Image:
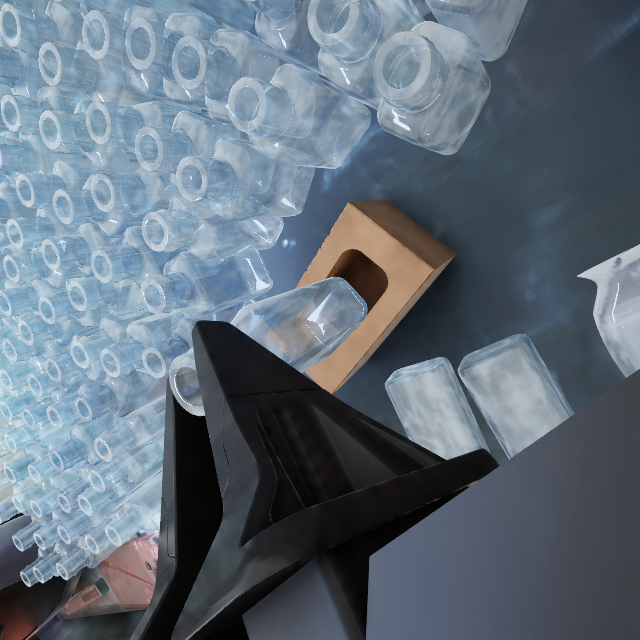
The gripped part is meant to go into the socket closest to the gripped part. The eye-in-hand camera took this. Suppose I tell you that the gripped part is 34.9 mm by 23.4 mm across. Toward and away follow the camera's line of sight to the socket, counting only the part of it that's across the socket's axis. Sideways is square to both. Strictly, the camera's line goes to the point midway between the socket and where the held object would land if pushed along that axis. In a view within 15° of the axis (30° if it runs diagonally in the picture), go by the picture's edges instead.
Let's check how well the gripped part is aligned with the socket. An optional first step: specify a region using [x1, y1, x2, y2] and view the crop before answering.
[110, 130, 460, 480]
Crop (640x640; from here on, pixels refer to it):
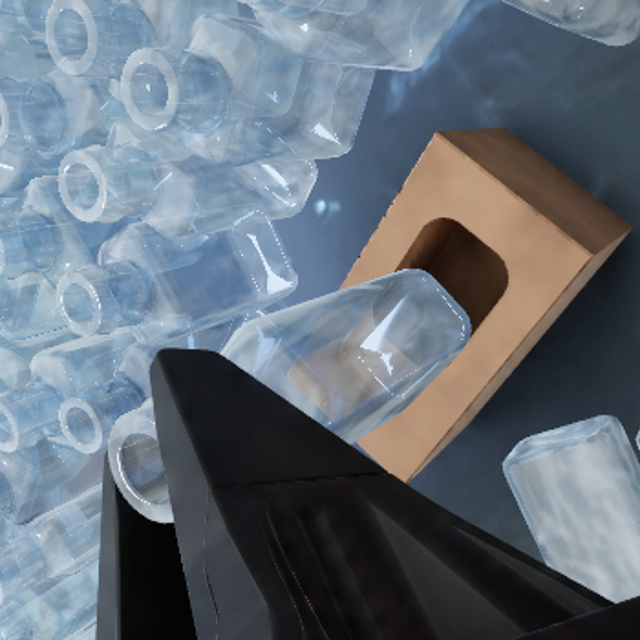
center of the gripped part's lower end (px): (407,339)
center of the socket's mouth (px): (436,297)
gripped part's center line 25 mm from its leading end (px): (351,367)
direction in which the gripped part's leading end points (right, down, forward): [0.51, -0.25, 0.83]
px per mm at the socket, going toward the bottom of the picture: 4.0
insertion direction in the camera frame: [0.47, -0.27, 0.84]
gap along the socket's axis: 11 mm
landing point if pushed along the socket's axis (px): (426,328)
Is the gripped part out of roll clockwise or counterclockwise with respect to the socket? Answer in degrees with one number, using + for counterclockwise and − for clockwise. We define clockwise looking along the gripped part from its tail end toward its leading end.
-6
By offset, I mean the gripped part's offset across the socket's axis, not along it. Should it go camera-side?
Yes.
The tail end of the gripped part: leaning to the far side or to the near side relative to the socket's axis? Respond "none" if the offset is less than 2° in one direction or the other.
none
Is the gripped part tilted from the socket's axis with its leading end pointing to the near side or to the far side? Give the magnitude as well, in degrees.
near side, 2°
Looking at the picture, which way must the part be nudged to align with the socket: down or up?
Up
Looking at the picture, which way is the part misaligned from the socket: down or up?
Down
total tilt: 3°
